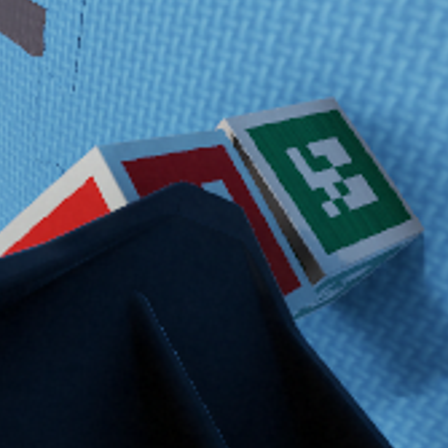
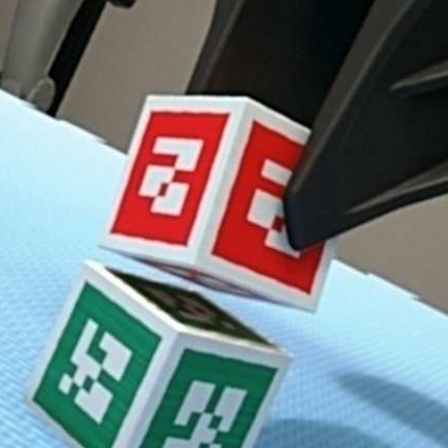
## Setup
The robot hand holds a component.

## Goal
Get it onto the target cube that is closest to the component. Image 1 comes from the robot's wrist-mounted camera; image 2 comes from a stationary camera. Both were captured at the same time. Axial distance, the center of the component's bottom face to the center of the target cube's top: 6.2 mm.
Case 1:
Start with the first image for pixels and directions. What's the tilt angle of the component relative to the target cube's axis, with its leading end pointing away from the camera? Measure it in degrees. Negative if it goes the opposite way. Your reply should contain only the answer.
15

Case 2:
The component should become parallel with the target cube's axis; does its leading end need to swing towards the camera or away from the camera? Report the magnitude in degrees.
towards, 15°

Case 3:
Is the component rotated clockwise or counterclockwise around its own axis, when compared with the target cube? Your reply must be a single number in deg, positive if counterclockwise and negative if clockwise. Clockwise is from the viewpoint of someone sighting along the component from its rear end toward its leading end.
-7

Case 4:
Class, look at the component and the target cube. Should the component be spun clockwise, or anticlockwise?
anticlockwise

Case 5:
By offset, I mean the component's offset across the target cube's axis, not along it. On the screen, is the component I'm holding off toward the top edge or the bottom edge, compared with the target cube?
bottom

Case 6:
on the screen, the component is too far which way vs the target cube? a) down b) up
a

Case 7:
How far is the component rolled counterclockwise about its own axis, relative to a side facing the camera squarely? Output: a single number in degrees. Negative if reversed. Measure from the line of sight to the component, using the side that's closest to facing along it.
10
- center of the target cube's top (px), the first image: [226, 242]
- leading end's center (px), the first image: [203, 255]
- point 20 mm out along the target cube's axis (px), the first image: [140, 274]
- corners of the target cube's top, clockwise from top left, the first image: [222, 116], [326, 276], [229, 355], [146, 217]
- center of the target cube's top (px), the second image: [189, 307]
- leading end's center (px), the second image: [205, 280]
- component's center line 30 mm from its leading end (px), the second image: [250, 139]
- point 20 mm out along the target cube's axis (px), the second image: [231, 216]
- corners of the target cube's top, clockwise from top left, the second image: [83, 258], [198, 289], [296, 356], [179, 329]
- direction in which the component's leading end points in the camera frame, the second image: [-0.30, 0.94, -0.17]
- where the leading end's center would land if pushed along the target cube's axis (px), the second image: [192, 308]
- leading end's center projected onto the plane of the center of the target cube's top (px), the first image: [228, 246]
